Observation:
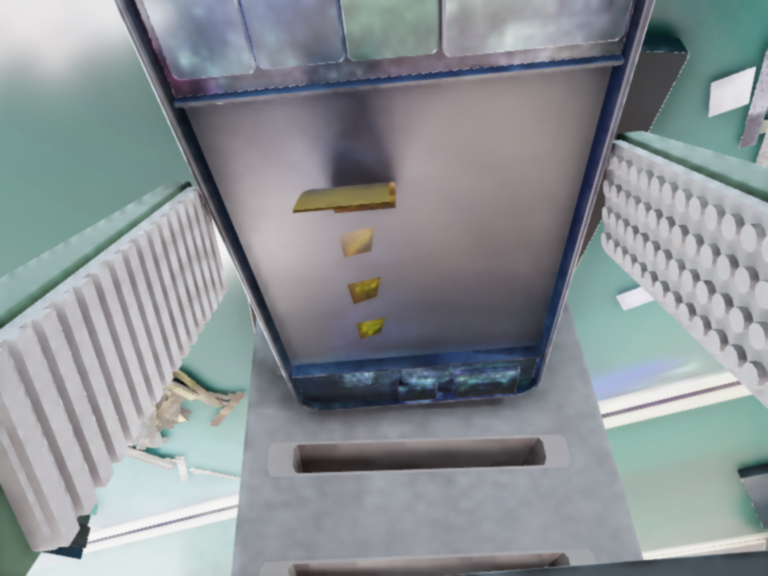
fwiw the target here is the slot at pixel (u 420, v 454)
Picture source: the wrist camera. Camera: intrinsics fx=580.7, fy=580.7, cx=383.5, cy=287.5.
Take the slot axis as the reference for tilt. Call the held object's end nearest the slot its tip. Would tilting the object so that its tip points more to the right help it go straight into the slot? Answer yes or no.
no
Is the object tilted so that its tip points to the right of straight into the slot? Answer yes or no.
yes
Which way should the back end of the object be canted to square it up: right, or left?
It should be canted right.
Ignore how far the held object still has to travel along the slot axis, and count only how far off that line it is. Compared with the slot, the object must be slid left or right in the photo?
Right
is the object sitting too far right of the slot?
no
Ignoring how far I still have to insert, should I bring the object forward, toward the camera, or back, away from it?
I should bring it forward.
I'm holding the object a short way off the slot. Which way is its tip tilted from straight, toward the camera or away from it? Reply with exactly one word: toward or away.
away
